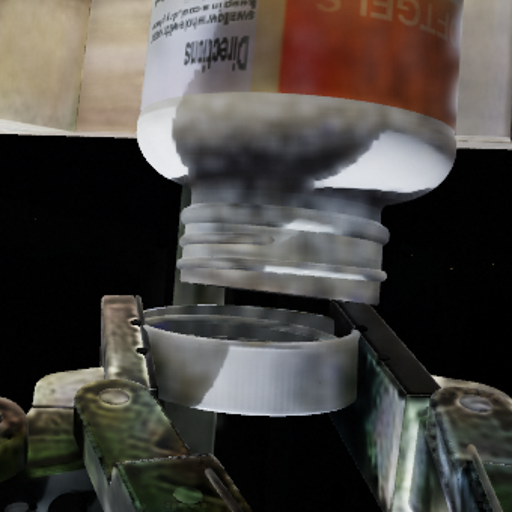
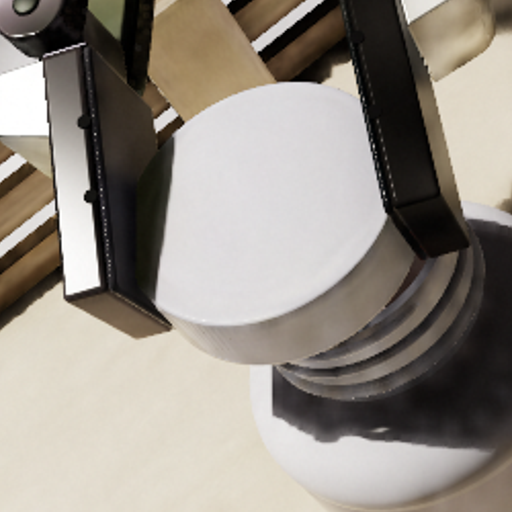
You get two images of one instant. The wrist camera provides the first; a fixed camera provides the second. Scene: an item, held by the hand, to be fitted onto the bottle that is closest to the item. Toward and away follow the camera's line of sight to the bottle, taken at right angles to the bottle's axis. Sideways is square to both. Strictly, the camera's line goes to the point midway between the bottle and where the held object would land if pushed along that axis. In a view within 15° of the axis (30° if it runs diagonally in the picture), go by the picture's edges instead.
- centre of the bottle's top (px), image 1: (276, 293)
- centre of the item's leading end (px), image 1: (242, 321)
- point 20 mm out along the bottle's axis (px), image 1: (266, 407)
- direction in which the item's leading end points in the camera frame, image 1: [0.02, -1.00, 0.03]
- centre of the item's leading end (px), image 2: (287, 239)
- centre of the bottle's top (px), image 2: (337, 245)
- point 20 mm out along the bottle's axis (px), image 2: (274, 157)
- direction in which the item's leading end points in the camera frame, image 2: [0.28, 0.54, 0.80]
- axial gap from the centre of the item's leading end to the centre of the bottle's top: 5.8 mm
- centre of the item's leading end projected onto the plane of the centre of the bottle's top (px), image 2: (305, 263)
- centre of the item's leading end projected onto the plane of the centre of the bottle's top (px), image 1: (245, 289)
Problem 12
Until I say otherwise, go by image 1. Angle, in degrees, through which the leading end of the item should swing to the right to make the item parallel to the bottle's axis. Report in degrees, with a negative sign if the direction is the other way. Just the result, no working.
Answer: 4
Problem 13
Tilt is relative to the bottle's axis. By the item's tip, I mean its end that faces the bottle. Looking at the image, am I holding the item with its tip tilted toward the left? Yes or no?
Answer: Yes
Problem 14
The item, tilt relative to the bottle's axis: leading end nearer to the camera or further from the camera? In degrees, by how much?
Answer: nearer, 8°
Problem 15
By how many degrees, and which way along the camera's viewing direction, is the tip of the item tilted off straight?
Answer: 8° toward the camera
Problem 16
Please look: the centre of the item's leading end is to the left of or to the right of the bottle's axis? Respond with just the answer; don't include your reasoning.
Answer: left
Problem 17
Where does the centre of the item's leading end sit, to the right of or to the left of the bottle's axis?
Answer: left
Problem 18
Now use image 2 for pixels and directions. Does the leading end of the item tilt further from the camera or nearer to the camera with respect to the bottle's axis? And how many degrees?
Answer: further, 8°
